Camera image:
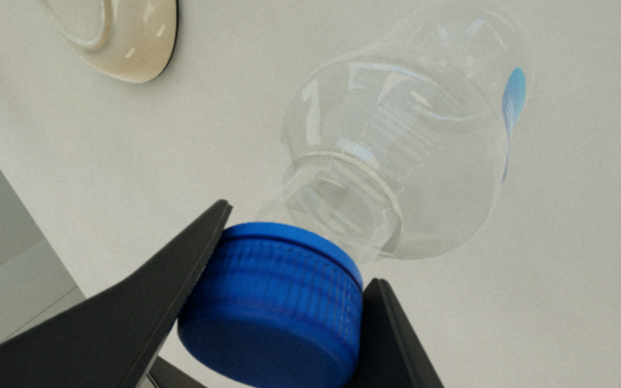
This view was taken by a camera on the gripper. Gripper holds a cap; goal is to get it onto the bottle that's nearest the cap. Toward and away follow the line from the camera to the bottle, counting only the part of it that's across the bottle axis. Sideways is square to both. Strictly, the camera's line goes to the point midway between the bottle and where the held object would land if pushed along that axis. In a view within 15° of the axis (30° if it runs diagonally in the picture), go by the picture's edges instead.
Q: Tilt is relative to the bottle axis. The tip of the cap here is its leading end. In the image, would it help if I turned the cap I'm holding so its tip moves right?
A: Yes
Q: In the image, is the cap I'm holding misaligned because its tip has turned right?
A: No
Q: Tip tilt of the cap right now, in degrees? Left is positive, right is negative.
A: +23°
